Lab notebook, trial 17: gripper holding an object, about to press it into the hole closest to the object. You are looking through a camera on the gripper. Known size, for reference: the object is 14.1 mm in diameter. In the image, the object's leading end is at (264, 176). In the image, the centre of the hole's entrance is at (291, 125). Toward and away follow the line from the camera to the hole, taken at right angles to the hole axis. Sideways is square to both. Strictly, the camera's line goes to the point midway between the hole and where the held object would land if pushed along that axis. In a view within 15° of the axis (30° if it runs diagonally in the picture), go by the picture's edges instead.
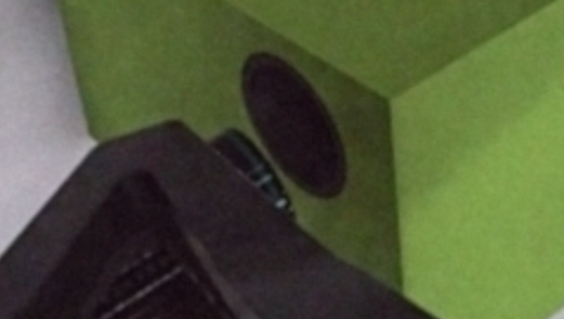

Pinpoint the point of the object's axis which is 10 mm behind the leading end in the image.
(192, 222)
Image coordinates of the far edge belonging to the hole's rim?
(266, 141)
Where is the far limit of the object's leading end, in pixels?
(252, 182)
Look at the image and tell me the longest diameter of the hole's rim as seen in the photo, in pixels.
139
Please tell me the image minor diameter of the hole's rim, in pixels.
62
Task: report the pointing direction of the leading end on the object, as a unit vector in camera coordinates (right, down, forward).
[0.84, -0.48, 0.24]
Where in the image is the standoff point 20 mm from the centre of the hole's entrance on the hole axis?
(149, 209)
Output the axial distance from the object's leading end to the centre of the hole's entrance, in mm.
4.7
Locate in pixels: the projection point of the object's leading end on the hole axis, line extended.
(259, 144)
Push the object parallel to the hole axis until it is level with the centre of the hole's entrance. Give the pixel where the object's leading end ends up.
(295, 157)
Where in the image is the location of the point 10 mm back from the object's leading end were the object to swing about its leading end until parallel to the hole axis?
(195, 218)
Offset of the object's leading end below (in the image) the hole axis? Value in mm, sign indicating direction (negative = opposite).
3.4
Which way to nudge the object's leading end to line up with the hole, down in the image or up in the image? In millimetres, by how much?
3.4 mm up
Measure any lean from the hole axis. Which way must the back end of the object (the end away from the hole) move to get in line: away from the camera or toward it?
Toward it
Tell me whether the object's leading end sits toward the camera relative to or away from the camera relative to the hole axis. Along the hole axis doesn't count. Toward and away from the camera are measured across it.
away
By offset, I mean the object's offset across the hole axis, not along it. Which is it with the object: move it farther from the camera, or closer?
Move it closer to the camera, 3.4 mm.
